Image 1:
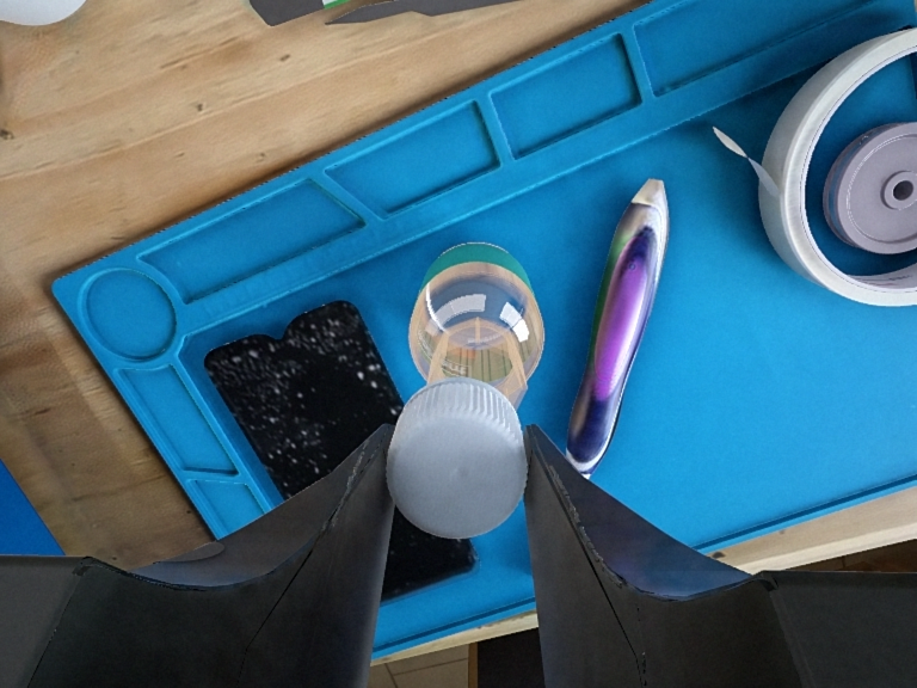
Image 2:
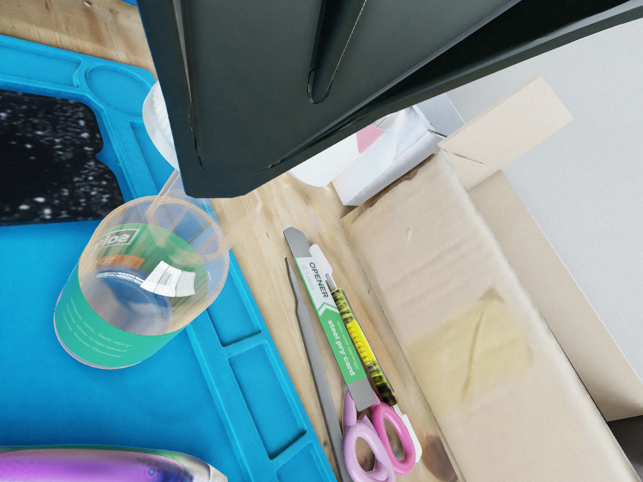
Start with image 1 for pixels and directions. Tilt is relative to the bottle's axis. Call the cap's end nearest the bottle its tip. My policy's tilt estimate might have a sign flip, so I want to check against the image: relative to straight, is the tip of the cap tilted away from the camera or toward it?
The tip is tilted away from the camera.
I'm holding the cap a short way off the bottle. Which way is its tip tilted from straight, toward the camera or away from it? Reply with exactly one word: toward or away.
away
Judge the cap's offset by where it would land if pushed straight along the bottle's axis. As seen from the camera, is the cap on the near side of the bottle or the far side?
far
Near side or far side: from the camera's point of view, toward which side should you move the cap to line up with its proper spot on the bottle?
Near side
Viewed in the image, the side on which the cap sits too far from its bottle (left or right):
Left
